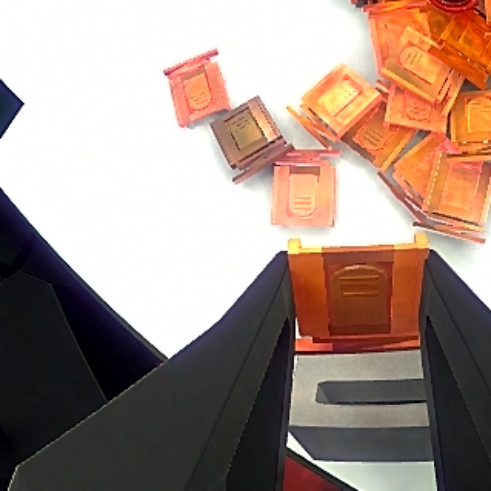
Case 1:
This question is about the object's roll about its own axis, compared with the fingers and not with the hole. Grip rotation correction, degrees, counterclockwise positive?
-2°

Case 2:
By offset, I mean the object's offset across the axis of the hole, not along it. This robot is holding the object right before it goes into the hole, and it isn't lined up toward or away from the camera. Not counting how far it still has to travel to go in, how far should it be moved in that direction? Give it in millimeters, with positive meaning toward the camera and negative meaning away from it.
+1.5 mm

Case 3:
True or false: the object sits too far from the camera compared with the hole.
True

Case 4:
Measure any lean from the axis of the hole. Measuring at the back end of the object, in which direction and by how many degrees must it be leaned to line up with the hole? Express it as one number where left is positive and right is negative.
+12°

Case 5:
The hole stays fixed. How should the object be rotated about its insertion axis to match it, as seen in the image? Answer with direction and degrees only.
clockwise 8 degrees

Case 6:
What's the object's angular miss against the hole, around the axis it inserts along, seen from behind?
8 degrees counterclockwise
